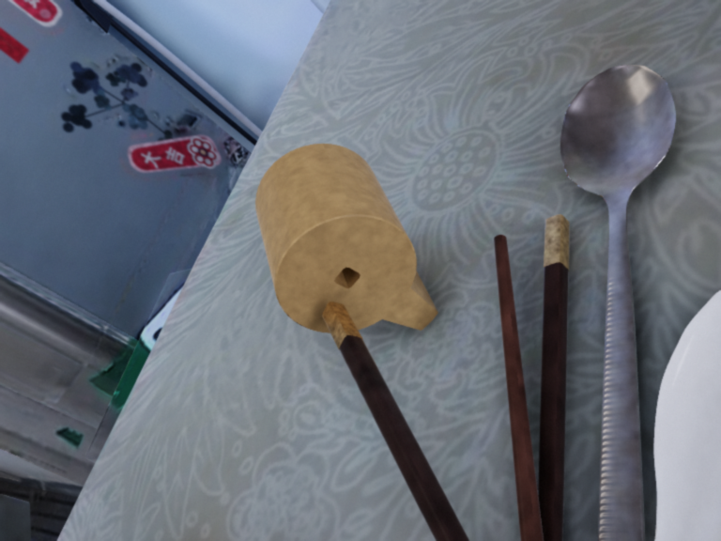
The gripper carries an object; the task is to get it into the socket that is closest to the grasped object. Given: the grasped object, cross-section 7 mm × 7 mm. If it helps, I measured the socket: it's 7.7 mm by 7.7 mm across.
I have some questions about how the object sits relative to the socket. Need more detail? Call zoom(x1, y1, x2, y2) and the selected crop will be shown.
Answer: zoom(280, 240, 410, 370)
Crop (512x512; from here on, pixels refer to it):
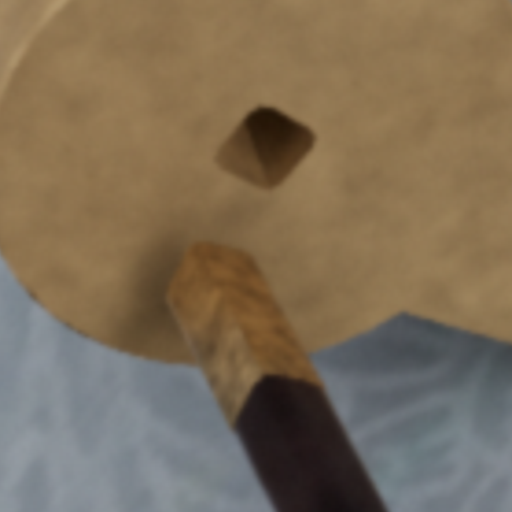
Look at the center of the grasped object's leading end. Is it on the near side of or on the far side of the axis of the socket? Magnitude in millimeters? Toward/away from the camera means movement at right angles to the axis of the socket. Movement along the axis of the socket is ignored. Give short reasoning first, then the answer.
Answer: Leading end at (207,272), socket at (265,148)
Gap along the axis ≈ 6.5 mm
Pushed straight in, it lands at (193,229)
Its miss has a component of 51.0 px to the far side
Scale that way ≈ 8.47 px/mm
Offset = 51.0 / 8.47 = 6.0 mm
Final answer: Far side, 6.0 mm
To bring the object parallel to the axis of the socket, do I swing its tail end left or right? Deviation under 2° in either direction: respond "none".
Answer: Left
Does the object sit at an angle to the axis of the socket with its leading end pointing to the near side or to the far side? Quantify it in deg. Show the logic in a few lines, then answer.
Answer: Leading end at (207,272)
30 mm back along its center line: (308,467)
If it were straight, that would be at (282,497)
The difference has a component of 17.5 px to the near side
At about 8.68 px/mm, that's 17.5 / 8.68 = 2.0 mm
Its tail end leans asin(2.0 / 30) = 4° that way, so its leading end points to the far side
Final answer: Far side, 4°
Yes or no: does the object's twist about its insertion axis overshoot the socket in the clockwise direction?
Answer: No
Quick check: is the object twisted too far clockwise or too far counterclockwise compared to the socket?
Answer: counterclockwise
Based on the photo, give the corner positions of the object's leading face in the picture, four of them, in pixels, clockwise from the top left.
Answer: (190,231), (256,249), (224,312), (158,295)
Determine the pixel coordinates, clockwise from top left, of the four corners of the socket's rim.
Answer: (259,100), (323,135), (271,195), (207,161)
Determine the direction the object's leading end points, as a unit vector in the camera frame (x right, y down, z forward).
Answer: [-0.31, -0.49, 0.82]
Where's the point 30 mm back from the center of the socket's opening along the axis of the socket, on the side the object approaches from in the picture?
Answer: (345,359)
